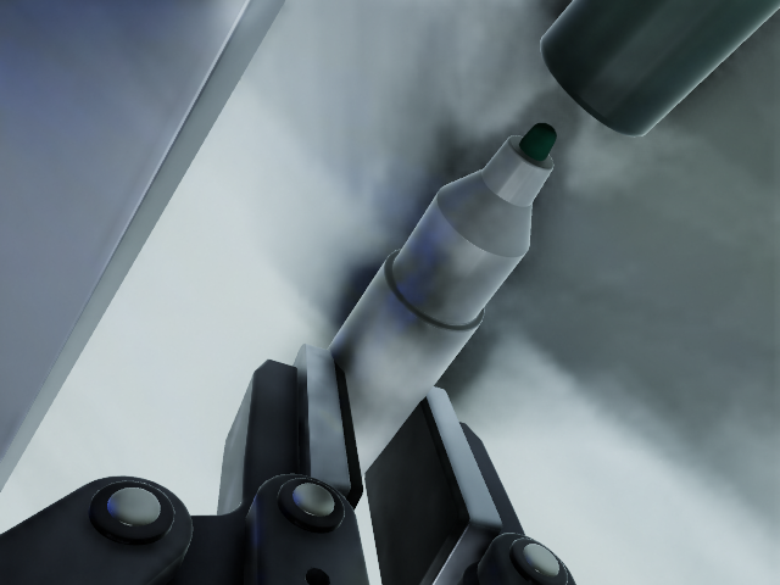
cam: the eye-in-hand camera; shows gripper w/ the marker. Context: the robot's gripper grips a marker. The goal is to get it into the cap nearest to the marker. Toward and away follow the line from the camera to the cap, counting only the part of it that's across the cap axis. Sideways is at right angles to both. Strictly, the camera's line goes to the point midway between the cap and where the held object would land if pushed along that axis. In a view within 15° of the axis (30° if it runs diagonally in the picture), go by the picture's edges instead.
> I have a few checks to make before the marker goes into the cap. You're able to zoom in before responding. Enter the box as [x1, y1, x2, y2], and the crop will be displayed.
[390, 0, 730, 340]
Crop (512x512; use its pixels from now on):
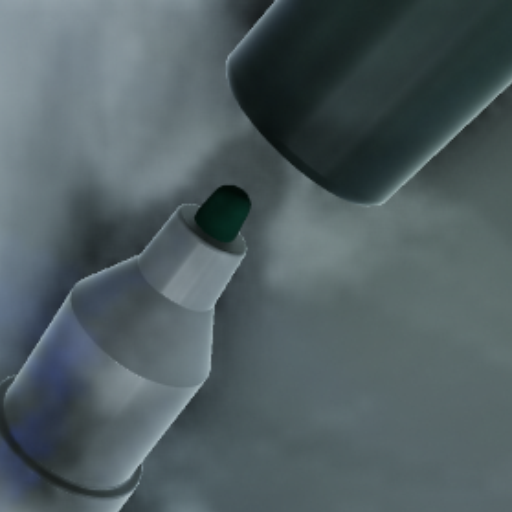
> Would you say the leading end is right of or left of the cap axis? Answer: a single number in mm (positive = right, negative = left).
-0.5
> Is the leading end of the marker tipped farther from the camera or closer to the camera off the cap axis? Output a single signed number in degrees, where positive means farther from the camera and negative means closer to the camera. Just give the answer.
1
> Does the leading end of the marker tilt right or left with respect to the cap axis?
left
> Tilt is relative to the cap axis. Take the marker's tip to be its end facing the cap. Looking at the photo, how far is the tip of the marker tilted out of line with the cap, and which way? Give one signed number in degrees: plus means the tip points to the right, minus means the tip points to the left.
-8°
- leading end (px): (240, 190)
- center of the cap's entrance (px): (304, 131)
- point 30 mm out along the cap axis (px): (84, 362)
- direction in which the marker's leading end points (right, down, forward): [0.44, -0.67, -0.60]
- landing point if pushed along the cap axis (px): (299, 127)
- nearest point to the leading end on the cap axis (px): (245, 193)
